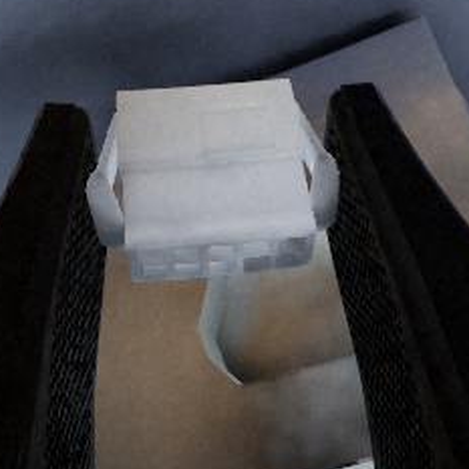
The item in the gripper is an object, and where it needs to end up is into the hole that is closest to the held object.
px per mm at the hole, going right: 5.7
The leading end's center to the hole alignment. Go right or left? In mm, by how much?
0 mm
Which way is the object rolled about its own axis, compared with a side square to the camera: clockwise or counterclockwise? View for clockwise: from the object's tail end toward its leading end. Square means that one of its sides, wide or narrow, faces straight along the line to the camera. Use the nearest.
counterclockwise
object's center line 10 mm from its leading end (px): (212, 163)
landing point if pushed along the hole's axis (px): (298, 291)
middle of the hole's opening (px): (298, 290)
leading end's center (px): (213, 203)
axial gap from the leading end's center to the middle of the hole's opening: 34 mm
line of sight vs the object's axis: 31°
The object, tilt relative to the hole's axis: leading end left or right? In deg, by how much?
24° left
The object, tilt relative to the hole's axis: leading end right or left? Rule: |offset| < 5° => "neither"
left
